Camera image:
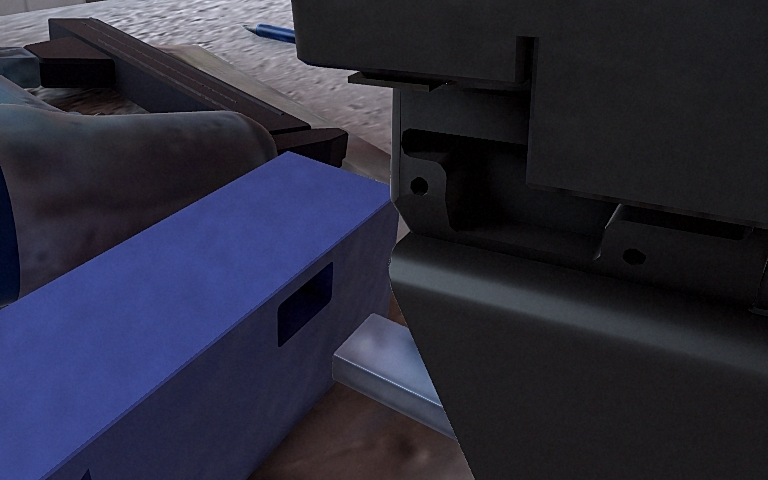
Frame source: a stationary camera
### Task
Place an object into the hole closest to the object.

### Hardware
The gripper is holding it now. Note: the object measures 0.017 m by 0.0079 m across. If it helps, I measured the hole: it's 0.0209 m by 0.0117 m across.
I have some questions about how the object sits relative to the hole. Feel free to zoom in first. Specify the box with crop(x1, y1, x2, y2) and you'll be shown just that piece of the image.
crop(240, 220, 470, 450)
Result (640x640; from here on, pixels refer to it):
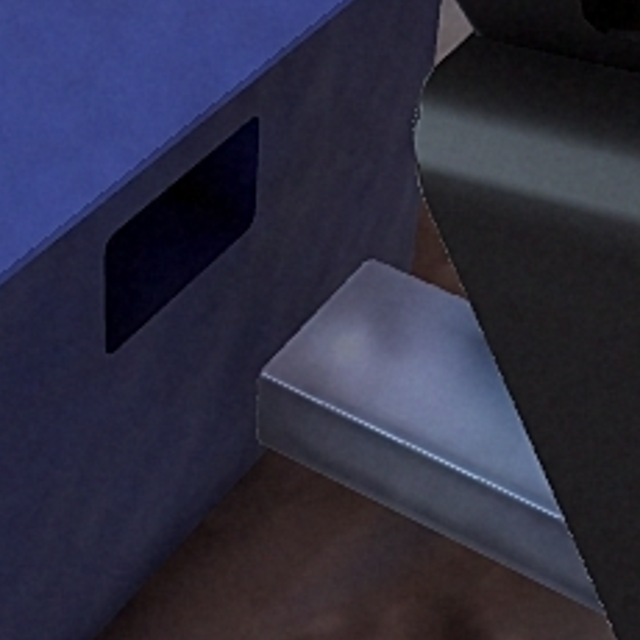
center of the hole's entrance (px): (185, 231)
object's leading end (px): (311, 345)
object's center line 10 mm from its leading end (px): (418, 395)
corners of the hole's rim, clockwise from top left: (104, 241), (260, 110), (254, 223), (105, 360)
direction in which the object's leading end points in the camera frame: [-0.86, -0.34, 0.38]
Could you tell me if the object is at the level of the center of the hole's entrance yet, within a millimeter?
no
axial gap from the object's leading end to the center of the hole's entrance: 11.0 mm
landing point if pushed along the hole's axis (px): (198, 293)
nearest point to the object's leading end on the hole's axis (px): (302, 283)
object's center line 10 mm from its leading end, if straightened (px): (419, 394)
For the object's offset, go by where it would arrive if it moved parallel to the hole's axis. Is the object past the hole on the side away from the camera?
Yes
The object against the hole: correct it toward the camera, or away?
toward the camera
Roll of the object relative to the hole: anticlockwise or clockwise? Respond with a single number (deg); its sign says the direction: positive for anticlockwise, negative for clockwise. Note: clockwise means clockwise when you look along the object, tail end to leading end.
1
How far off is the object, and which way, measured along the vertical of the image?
4.1 mm toward the bottom
